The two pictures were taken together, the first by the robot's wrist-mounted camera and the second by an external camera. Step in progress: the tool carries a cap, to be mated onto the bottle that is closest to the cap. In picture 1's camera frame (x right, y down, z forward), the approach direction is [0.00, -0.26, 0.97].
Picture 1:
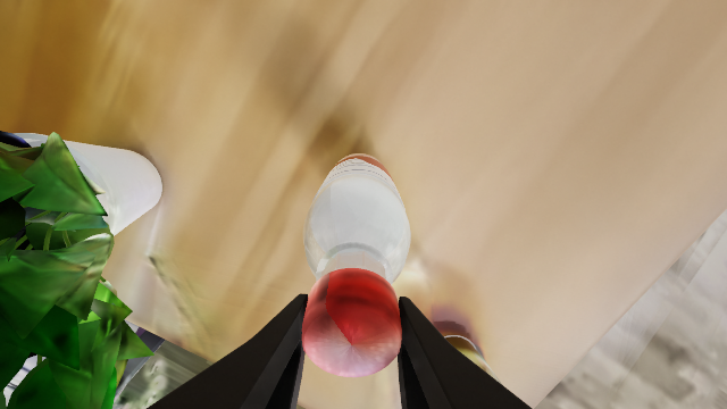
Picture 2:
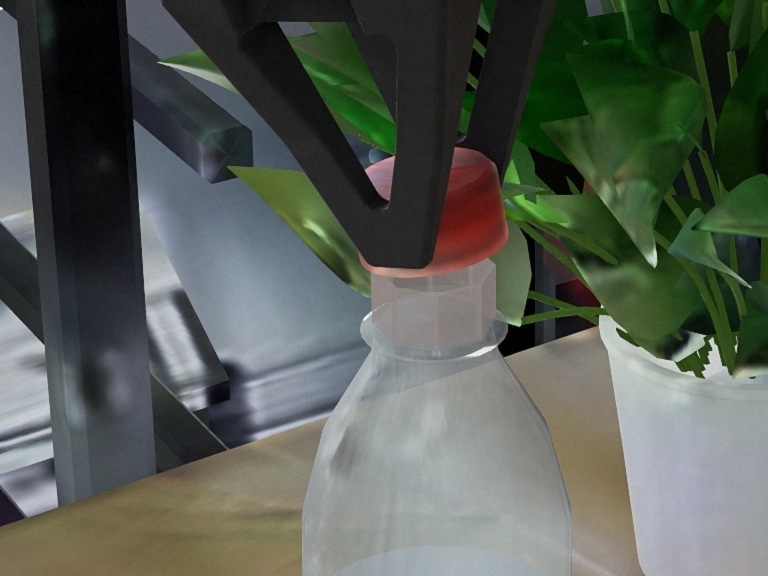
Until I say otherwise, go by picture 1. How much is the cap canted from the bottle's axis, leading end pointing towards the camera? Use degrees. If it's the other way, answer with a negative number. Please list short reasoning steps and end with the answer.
If it were straight, the cap would be seen about 32° from end-on
It's seen about 42° from end-on
Its rear end leans 42 - 32 = 10° farther from the camera, so its leading end points closer to the camera
So: +10
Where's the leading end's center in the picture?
x=353, y=305
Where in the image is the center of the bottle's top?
x=353, y=298
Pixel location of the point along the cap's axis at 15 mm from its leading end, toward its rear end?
x=352, y=339
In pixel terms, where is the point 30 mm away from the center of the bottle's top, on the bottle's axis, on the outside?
x=350, y=355
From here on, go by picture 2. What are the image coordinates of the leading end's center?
x=434, y=246
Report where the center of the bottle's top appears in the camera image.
x=433, y=266
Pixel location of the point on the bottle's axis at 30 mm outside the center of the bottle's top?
x=432, y=141
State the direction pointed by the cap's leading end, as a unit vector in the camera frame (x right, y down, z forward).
[0.18, 0.90, 0.39]
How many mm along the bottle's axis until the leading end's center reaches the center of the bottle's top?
5.2 mm
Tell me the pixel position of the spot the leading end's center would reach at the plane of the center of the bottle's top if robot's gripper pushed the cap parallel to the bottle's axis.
x=434, y=267
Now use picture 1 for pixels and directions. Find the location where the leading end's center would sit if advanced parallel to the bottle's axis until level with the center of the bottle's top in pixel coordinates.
x=353, y=297
